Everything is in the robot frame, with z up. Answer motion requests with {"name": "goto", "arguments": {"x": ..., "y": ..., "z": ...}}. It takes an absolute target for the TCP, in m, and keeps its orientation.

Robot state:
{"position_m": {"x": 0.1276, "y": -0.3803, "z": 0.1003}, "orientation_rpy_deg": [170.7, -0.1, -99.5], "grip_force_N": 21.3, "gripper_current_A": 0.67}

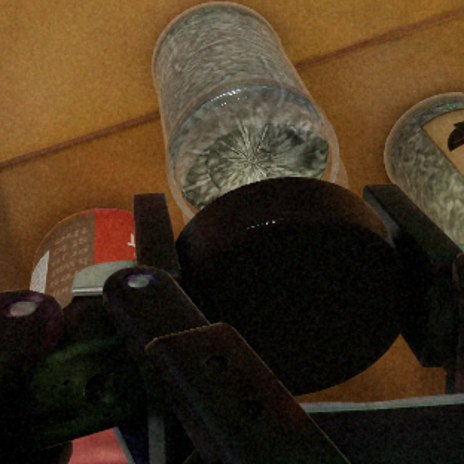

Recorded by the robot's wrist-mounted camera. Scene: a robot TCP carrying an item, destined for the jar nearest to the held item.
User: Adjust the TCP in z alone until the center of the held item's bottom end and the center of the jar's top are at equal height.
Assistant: {"name": "goto", "arguments": {"x": 0.1276, "y": -0.3803, "z": 0.0563}}
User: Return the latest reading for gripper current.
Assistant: 0.67 A
